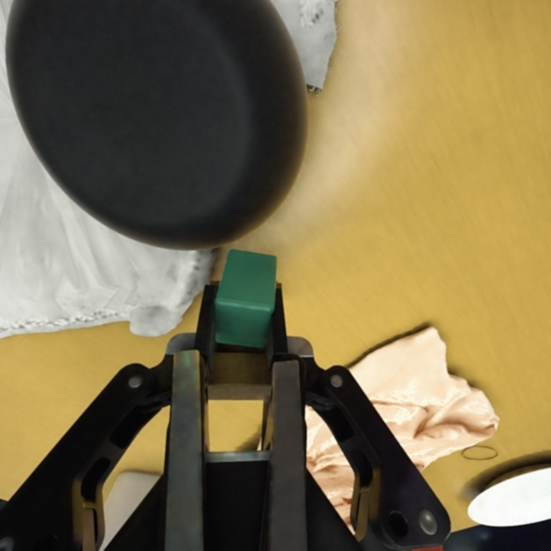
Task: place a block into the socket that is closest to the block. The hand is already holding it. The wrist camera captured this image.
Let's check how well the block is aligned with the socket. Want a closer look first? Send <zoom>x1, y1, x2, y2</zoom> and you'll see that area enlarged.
<zoom>160, 260, 300, 400</zoom>
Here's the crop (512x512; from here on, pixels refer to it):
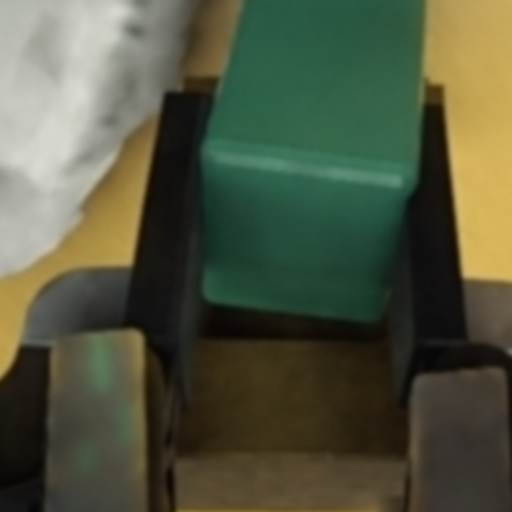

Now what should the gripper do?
Swing the block's rear end 6 deg to the left and 4 deg toward the viewer, pivoting on its leading end. Turn it 4 deg anticlockwise, as seen from its rear end. Shift the block 0.18 cm to the left and 0.19 cm away from the viewer. Then guide it straight in.

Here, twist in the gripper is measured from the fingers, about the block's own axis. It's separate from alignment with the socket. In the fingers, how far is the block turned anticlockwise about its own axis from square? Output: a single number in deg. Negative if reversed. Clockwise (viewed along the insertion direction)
-6

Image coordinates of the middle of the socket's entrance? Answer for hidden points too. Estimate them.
[298, 217]

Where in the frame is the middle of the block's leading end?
[309, 211]

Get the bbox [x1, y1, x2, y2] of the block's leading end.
[201, 114, 397, 327]

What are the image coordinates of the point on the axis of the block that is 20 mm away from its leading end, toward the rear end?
[318, 135]

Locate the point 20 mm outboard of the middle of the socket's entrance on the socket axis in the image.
[295, 151]

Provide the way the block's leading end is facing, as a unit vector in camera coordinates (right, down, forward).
[-0.16, 0.71, 0.68]

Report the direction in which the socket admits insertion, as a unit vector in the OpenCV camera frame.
[-0.07, 0.66, 0.75]

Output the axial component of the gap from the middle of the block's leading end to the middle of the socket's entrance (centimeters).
0.47

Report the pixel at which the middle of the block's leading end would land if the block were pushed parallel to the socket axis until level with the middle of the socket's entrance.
[309, 226]
